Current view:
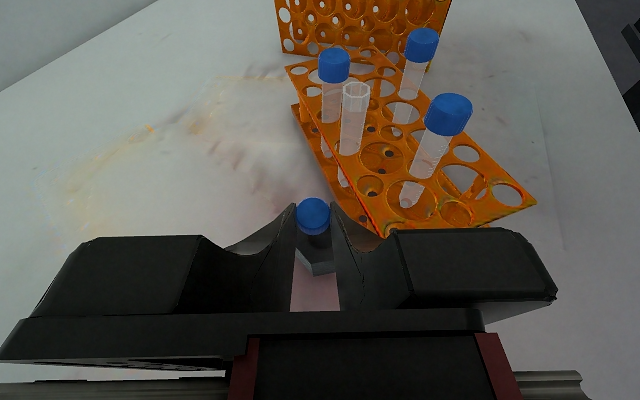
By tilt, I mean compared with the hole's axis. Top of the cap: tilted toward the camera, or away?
Toward
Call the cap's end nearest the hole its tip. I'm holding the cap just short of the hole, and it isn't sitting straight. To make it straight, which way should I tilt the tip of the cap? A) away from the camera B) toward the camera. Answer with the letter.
B
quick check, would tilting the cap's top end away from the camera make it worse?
no
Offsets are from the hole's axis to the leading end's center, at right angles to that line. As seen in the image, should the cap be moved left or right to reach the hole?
Right
